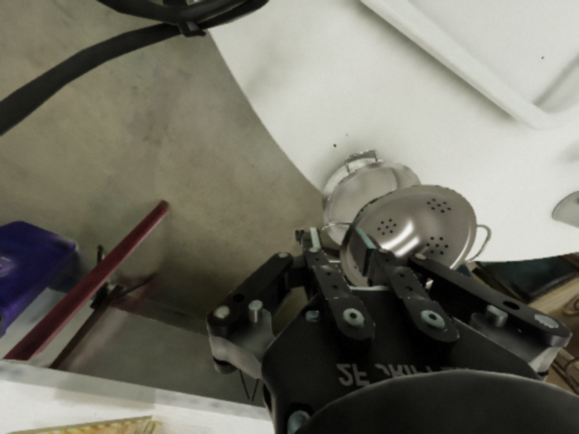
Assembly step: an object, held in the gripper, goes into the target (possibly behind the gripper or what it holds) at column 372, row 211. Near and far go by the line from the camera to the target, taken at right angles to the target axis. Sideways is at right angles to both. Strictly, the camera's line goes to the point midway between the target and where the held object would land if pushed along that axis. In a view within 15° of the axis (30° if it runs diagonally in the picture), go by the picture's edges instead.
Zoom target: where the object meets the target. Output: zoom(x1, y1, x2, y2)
zoom(300, 110, 460, 270)
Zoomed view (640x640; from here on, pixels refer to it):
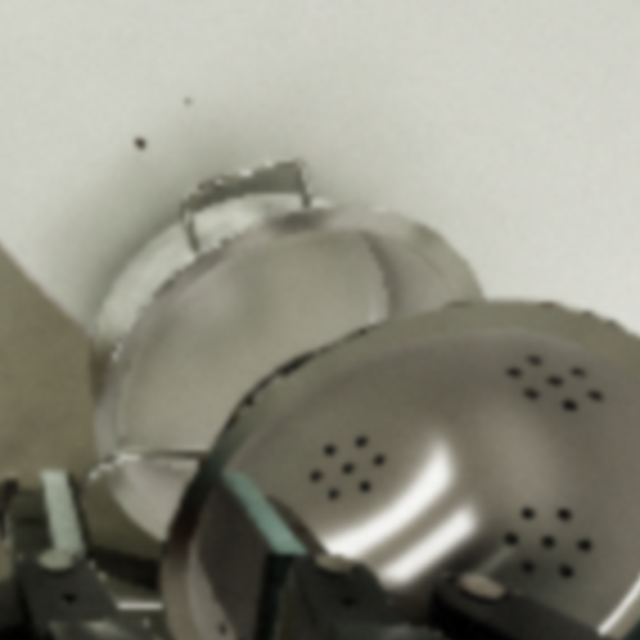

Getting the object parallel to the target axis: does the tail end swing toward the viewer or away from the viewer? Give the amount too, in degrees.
Away, 6 degrees

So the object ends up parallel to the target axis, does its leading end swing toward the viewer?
Yes

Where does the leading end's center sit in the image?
(334, 453)

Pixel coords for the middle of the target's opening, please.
(291, 405)

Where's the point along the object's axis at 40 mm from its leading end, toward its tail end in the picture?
(425, 552)

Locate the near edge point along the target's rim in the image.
(185, 288)

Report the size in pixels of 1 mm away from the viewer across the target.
3.2

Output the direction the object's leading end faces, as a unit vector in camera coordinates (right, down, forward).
[-0.01, -0.44, 0.90]

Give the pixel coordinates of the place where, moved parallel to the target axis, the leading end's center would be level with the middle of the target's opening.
(299, 415)

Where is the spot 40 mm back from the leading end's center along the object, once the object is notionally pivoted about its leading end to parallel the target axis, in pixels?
(435, 564)
